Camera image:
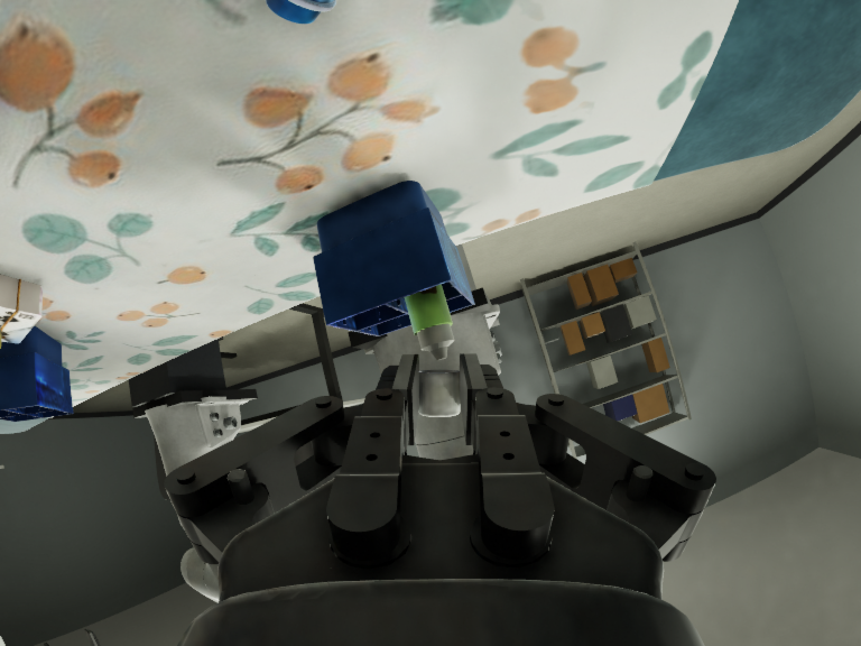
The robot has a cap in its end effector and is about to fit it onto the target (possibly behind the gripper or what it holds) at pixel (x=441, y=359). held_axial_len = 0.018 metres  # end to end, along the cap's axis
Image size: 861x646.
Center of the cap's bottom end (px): [439, 371]
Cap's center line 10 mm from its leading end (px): [439, 394]
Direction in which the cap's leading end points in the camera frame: [-0.01, -1.00, 0.05]
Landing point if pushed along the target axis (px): [435, 359]
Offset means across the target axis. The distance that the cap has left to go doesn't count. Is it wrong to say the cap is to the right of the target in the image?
Yes
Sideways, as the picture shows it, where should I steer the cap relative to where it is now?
Further right
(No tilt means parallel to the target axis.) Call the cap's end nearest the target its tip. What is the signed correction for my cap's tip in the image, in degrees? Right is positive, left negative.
-15°
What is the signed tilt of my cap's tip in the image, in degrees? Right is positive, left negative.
15°
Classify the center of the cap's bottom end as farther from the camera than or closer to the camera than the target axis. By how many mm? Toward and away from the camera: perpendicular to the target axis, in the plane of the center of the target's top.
Unclear from this view: probably between 25.0 mm closer and 2.0 mm closer. I'd look again from closer, or from another side.
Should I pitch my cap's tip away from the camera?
Yes.
